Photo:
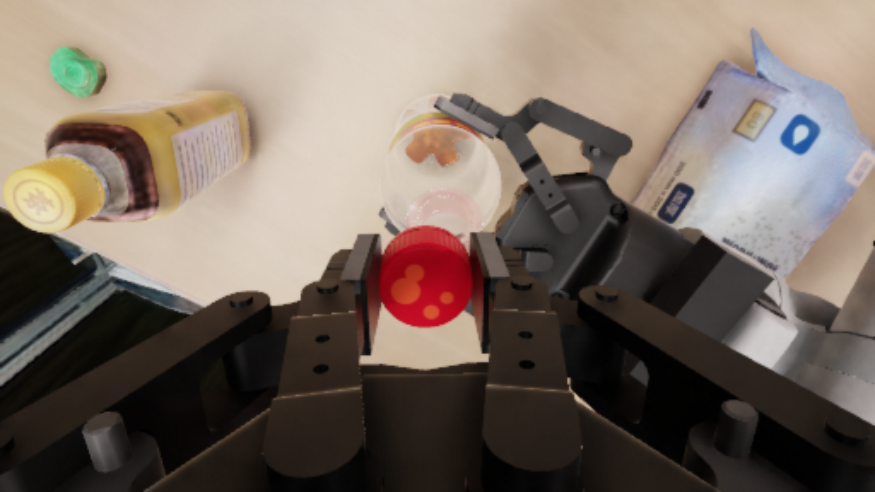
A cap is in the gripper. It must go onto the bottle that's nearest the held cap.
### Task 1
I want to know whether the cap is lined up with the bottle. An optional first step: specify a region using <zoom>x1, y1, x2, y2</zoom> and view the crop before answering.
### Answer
<zoom>330, 170, 510, 350</zoom>
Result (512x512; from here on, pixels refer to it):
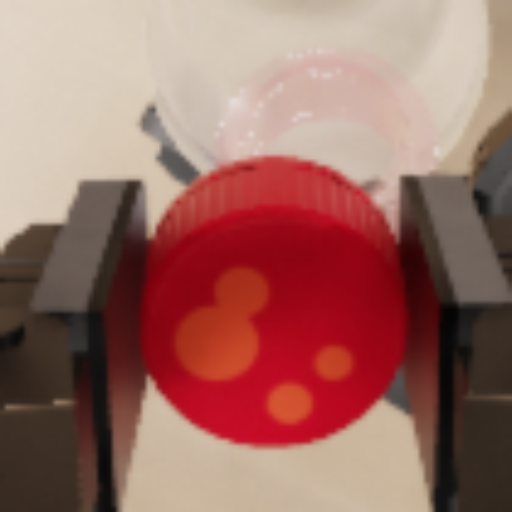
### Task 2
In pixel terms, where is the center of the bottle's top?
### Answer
(330, 193)
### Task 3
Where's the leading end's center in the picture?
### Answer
(273, 274)
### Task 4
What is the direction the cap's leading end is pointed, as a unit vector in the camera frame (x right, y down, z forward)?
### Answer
[-0.04, -0.37, 0.93]
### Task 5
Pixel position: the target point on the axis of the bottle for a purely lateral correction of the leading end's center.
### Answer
(345, 297)
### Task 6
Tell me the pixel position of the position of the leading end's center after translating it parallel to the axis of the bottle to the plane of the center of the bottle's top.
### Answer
(269, 173)
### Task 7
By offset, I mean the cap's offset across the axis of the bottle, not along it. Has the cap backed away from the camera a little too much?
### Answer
No
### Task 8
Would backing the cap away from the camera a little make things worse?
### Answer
No
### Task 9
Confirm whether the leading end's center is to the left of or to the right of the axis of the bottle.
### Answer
Left
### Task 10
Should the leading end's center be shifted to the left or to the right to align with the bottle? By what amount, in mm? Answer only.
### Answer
Right, 8.1 mm
